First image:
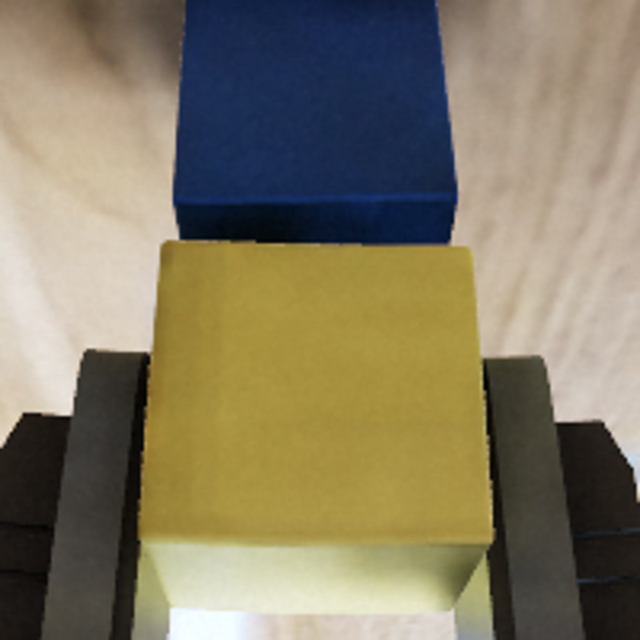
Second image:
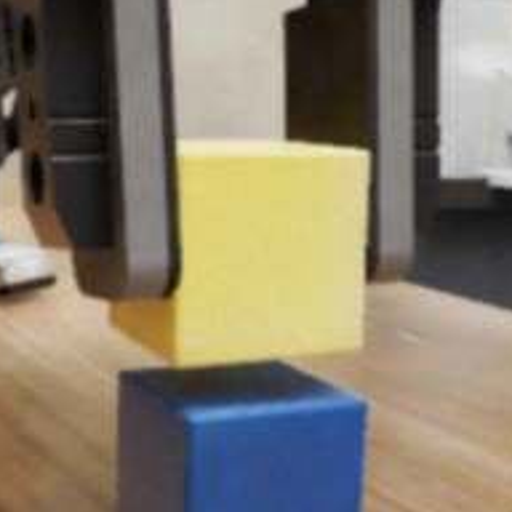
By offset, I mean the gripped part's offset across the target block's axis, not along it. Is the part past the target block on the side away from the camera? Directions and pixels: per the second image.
Yes
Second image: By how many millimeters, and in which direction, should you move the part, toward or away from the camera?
2 mm toward the camera
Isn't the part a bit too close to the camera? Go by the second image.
No
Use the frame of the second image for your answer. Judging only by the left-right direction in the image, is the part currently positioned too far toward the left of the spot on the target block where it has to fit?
Yes
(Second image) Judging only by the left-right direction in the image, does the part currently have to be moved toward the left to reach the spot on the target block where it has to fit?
No
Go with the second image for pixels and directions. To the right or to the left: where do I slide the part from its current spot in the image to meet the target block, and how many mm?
To the right, 1 mm
